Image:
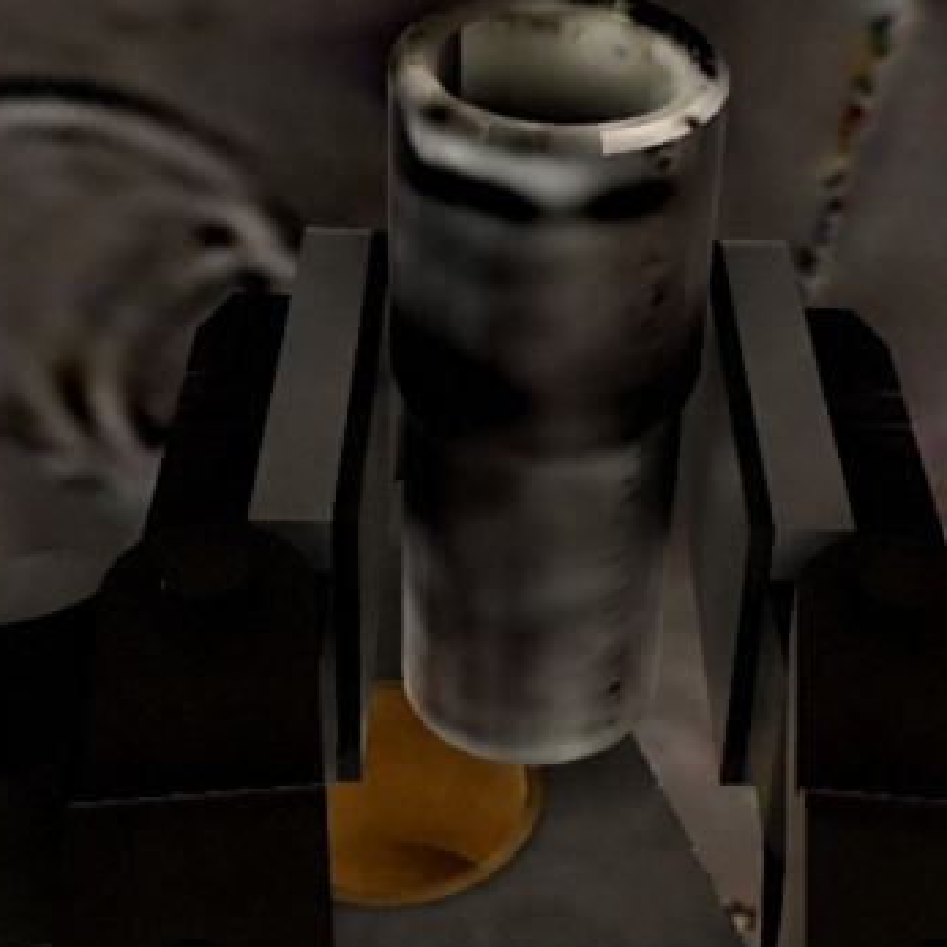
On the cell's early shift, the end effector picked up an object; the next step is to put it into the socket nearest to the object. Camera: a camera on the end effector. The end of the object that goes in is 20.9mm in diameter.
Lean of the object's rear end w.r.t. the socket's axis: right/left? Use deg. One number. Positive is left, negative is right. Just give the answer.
0
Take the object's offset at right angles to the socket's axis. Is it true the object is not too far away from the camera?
No
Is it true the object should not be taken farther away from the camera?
Yes
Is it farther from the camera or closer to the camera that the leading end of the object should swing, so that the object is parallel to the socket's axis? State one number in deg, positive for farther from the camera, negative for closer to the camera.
-1
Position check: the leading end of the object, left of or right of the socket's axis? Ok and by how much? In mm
Right, 11.2 mm
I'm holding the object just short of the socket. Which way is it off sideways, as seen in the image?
Right.
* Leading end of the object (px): (530, 679)
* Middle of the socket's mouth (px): (392, 785)
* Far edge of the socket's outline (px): (397, 690)
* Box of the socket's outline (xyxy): [256, 691, 525, 891]
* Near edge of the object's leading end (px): (531, 776)
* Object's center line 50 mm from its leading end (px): (555, 163)
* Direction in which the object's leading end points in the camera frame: [-0.07, 0.82, 0.56]
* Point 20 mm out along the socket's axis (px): (391, 603)
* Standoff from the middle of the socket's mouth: 7.7 mm
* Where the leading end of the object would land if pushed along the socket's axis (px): (527, 746)
